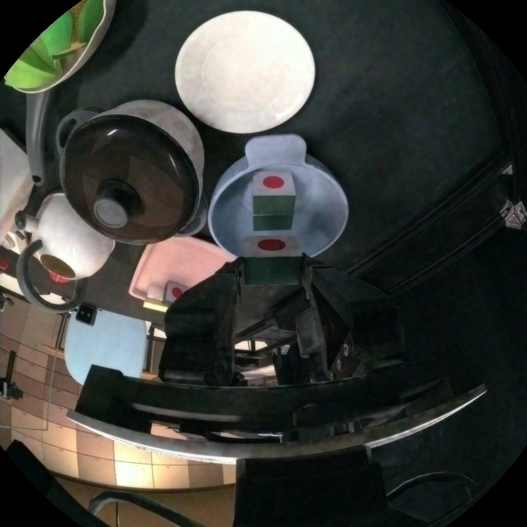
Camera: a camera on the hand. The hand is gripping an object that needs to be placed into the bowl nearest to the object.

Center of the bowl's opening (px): (280, 225)
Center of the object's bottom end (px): (269, 247)
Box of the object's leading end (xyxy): [245, 235, 293, 260]
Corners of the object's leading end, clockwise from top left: (245, 235), (293, 235), (292, 259), (246, 260)
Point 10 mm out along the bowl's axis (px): (281, 234)
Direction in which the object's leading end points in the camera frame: [-0.03, -0.47, 0.88]
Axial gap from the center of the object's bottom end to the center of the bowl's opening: 23.4 mm
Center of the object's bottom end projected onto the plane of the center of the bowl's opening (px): (267, 225)
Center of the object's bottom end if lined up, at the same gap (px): (283, 247)

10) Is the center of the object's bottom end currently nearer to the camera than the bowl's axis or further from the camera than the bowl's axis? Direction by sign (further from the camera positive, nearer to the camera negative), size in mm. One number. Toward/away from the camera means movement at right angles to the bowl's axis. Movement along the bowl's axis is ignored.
-1.5

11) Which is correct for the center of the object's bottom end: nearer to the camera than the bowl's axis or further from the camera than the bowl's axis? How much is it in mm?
Nearer, 1.5 mm

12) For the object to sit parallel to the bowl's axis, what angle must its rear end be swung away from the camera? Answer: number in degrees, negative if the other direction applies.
27

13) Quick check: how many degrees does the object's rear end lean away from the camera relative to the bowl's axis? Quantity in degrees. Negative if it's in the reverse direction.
-27
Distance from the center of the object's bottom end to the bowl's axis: 10.5 mm
